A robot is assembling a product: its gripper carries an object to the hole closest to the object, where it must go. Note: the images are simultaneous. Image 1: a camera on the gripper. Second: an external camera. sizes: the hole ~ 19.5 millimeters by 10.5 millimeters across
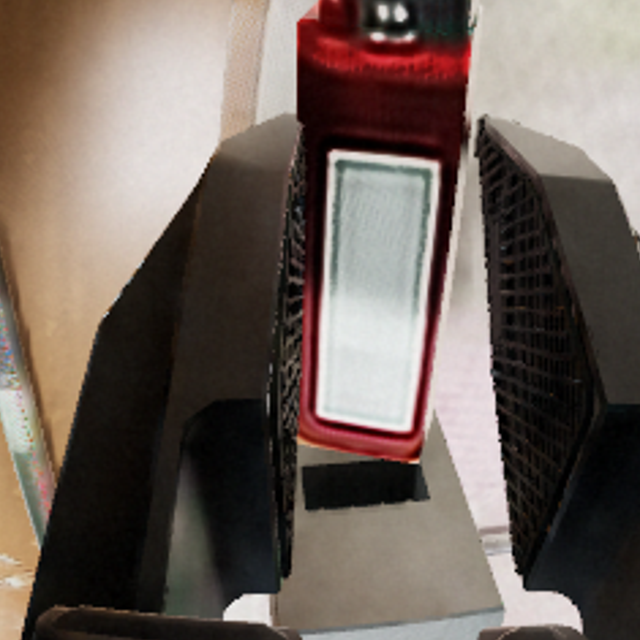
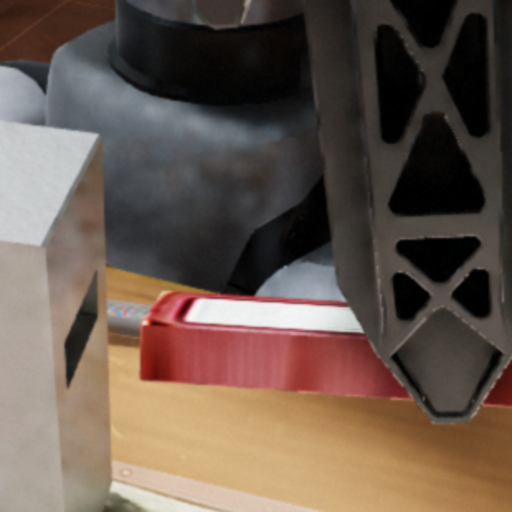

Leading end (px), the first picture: (363, 435)
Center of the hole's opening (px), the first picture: (364, 483)
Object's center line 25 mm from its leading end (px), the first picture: (371, 309)
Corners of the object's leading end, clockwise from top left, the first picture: (312, 401), (431, 425), (418, 471), (293, 445)
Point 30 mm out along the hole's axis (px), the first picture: (371, 331)
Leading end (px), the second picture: (146, 333)
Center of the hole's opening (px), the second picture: (82, 328)
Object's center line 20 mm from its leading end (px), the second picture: (265, 341)
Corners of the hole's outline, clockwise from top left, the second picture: (96, 268), (98, 315), (67, 391), (64, 343)
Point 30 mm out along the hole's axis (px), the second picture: (260, 355)
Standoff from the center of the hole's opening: 10.8 mm
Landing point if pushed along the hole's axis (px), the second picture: (83, 324)
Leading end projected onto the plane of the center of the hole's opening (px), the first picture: (360, 485)
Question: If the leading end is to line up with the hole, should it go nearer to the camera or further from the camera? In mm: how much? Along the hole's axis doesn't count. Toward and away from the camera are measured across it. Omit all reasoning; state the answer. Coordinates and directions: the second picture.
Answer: 0.2 mm nearer
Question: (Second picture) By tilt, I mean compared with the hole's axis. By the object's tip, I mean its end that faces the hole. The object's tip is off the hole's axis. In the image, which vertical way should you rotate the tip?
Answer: Up
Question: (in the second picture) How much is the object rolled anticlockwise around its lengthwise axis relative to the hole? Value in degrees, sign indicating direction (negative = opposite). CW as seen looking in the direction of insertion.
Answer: -23
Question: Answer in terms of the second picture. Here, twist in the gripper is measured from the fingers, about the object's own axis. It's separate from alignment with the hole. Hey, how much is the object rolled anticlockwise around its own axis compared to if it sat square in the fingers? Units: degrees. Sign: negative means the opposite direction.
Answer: -15
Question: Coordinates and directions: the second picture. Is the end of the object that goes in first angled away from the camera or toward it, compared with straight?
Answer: away
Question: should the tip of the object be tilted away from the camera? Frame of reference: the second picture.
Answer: no
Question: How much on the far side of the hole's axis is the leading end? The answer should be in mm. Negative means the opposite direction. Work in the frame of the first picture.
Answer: -0.5
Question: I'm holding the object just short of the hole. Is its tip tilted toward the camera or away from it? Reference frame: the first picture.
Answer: Away from the camera.
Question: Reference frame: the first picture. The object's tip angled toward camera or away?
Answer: away
